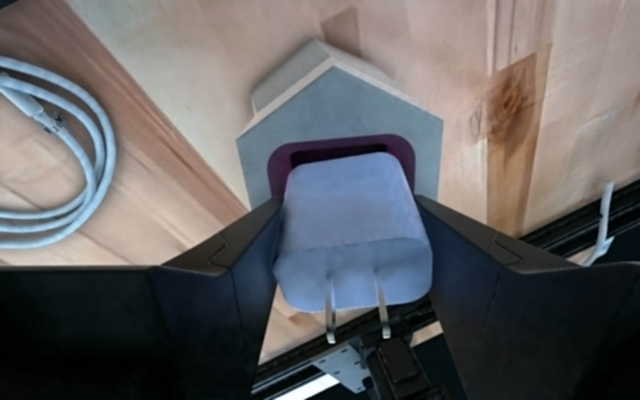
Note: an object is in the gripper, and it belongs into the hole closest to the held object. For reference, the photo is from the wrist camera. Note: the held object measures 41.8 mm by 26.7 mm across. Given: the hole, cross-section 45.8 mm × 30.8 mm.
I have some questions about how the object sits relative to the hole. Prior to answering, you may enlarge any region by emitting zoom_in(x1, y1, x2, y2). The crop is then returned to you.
zoom_in(180, 50, 500, 370)
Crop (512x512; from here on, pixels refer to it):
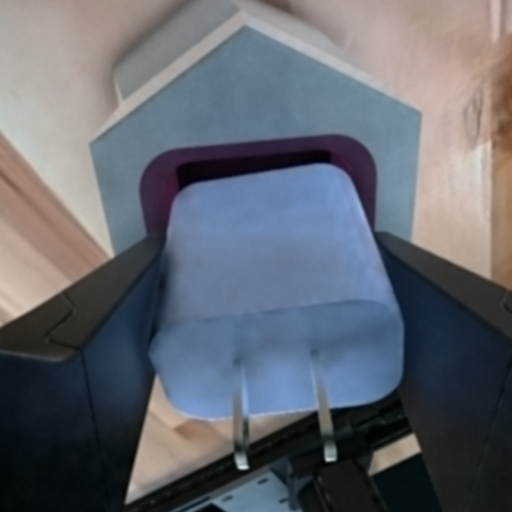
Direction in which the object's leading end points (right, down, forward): [0.01, -0.60, 0.80]

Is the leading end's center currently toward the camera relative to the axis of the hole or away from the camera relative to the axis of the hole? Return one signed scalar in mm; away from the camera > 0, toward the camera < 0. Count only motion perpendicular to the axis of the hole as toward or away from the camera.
-0.1

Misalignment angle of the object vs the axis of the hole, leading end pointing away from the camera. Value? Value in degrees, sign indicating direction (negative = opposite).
-9

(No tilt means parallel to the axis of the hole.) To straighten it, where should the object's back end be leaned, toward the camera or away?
It should be leaned toward the camera.

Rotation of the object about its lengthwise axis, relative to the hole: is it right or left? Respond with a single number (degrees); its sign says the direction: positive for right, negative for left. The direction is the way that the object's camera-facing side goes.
-5

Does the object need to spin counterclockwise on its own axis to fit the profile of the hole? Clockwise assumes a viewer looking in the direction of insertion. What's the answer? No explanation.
No

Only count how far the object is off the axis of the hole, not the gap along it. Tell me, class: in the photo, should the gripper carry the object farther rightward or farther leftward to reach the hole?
It should carry it farther leftward.
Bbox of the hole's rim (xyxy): [161, 150, 354, 275]
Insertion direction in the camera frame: [0.01, -0.46, 0.89]
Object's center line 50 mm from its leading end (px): [280, 402]
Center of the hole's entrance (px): [259, 216]
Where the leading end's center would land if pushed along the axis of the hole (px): [263, 215]
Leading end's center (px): [264, 222]

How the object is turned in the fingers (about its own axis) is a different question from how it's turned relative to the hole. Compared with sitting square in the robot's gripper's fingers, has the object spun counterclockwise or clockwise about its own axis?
Counterclockwise

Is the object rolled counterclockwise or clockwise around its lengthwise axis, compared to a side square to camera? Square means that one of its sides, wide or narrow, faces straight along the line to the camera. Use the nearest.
Counterclockwise

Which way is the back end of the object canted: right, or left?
It's canted left.

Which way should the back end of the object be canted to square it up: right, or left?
It should be canted right.
